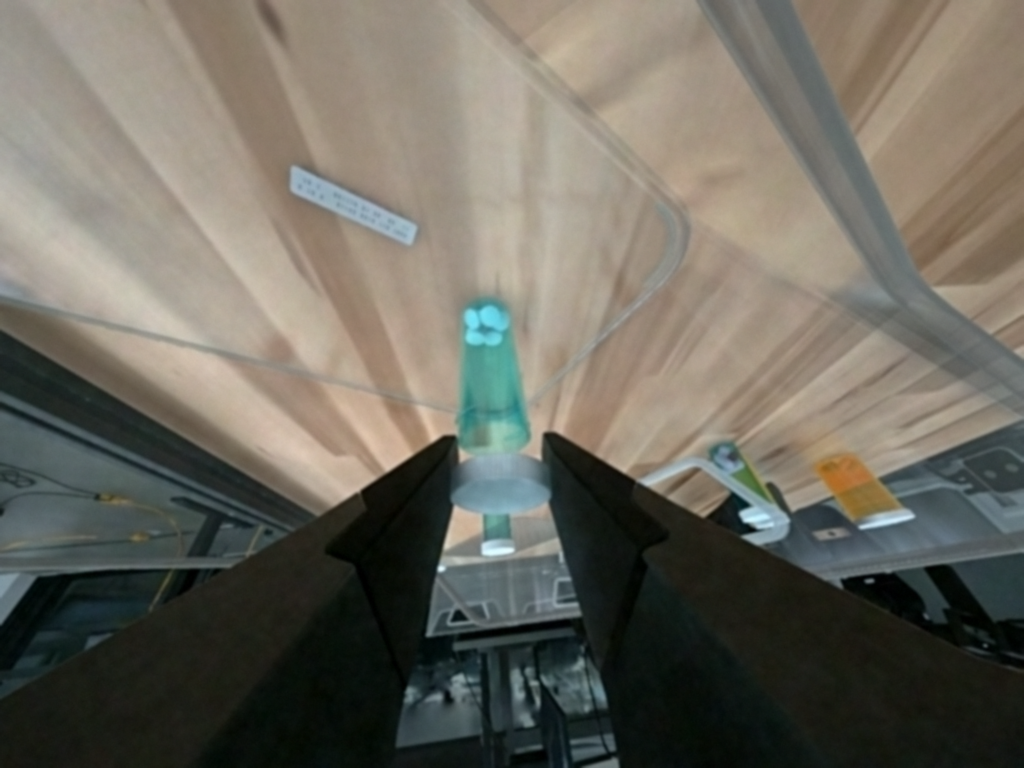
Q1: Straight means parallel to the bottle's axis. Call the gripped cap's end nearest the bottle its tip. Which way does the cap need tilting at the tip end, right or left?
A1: Left

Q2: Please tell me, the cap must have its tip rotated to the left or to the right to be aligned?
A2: To the left.

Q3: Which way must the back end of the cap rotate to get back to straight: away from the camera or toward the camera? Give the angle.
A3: Away from the camera, 2°

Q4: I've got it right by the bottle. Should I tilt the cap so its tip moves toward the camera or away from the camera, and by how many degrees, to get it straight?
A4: Tip toward the camera, 2°

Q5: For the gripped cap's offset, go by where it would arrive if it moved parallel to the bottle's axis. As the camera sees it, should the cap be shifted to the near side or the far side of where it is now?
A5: the far side

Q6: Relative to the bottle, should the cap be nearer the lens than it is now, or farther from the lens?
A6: Farther

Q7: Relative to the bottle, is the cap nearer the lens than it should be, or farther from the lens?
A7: Nearer

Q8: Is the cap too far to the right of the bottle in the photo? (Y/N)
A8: Y

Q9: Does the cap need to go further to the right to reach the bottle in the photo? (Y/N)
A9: N

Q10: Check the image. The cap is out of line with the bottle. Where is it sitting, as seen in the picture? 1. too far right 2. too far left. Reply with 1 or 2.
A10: 1
